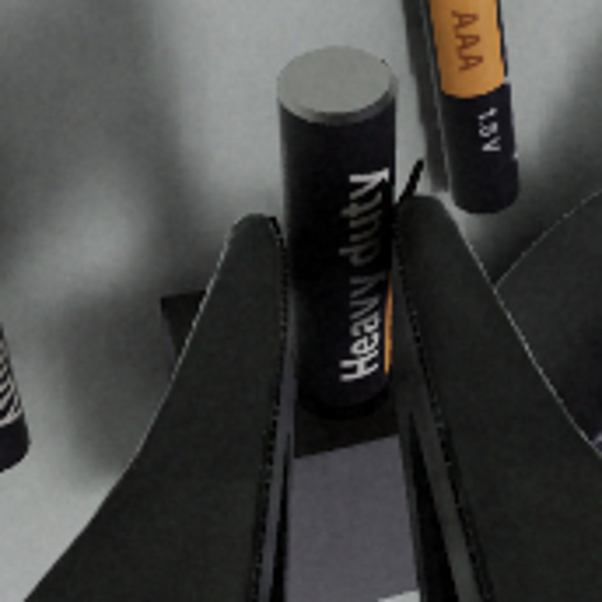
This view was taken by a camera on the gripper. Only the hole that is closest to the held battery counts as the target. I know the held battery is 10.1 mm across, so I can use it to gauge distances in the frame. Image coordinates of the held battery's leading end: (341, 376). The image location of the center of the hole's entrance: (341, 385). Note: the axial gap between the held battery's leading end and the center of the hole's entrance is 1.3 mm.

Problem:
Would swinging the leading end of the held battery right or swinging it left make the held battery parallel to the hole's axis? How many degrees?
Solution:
1° left
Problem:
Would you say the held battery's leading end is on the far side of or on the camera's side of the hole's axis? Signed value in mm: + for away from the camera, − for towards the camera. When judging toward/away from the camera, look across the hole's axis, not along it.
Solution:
0.3
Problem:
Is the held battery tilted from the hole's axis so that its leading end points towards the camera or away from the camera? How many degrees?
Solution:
9° away
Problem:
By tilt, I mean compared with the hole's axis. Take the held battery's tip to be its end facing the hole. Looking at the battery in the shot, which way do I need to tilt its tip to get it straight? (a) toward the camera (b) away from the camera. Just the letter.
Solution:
a
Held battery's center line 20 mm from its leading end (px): (340, 264)
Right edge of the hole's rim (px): (391, 385)
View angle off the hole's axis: 43°
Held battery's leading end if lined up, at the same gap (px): (341, 378)
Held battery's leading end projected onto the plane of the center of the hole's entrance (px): (341, 384)
